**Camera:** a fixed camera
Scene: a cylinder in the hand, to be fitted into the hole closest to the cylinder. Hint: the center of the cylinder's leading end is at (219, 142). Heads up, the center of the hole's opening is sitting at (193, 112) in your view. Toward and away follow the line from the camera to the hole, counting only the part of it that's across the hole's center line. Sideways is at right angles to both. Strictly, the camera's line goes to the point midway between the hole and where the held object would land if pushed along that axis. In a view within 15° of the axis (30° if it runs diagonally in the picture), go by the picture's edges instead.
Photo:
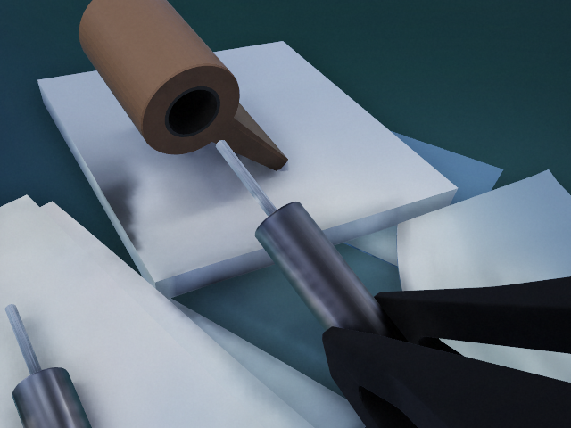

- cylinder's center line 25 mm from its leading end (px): (273, 214)
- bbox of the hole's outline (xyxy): [168, 89, 216, 134]
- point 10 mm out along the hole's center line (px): (209, 133)
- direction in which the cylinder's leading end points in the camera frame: [-0.59, -0.77, 0.26]
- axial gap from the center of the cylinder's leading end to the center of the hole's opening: 21.5 mm
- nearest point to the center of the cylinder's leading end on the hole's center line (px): (228, 158)
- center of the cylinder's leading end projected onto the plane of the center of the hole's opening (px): (182, 96)
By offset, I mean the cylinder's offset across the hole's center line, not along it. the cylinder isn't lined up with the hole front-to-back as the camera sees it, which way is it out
forward, toward the camera
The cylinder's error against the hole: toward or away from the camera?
Toward
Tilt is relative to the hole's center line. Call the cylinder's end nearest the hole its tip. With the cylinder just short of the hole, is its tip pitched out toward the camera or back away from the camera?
Out toward the camera
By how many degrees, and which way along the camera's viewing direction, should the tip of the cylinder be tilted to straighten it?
14° away from the camera
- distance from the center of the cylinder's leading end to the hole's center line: 7.9 mm
